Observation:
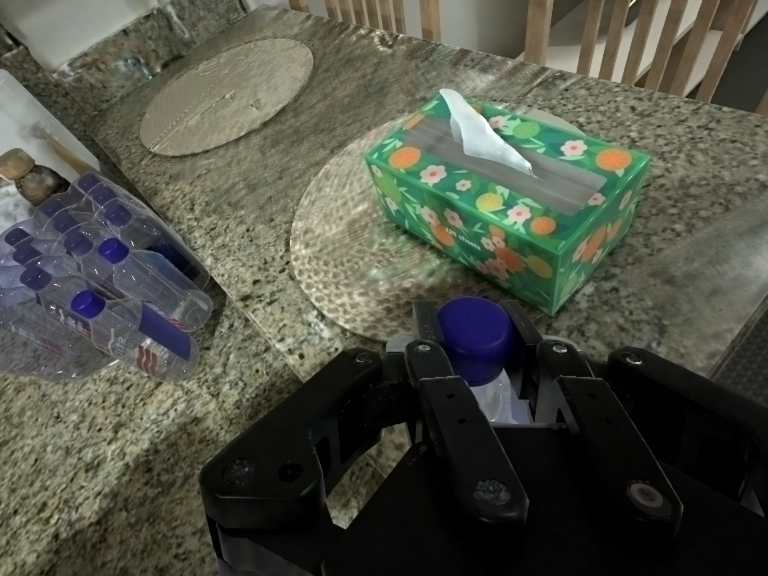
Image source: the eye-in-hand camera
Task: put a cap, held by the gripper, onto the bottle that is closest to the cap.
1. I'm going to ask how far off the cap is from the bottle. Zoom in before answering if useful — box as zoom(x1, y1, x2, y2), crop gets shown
zoom(380, 280, 550, 450)
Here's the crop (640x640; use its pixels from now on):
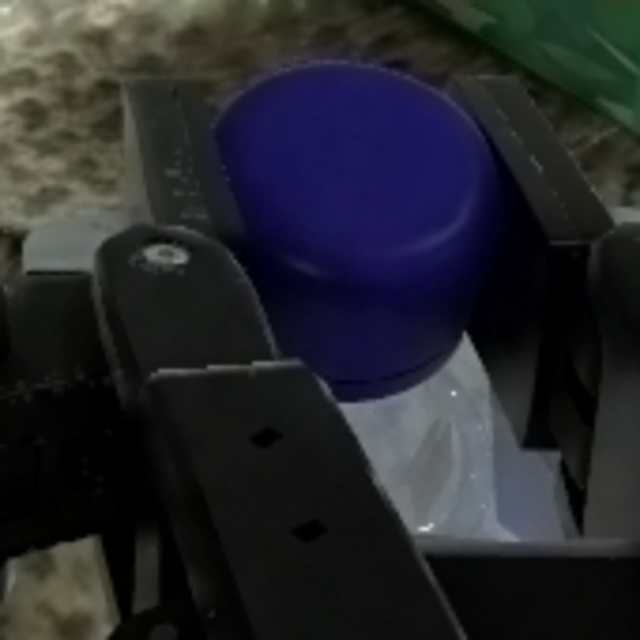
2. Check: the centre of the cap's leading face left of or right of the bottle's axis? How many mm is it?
1.9 mm right
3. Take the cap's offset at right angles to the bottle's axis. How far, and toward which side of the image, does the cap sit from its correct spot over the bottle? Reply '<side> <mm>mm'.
right 1.9mm
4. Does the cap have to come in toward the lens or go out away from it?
in
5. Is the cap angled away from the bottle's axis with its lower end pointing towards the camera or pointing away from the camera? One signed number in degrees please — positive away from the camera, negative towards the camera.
-8
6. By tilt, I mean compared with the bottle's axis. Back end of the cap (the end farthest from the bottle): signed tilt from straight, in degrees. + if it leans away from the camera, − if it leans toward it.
8°
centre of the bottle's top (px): x=341, y=406
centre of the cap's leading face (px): x=327, y=281
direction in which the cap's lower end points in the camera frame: [0.02, 0.70, 0.72]
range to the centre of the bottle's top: 18.7 cm
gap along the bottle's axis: 22.7 mm
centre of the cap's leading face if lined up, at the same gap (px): x=320, y=327
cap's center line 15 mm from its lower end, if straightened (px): x=311, y=216
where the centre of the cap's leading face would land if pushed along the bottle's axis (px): x=347, y=363
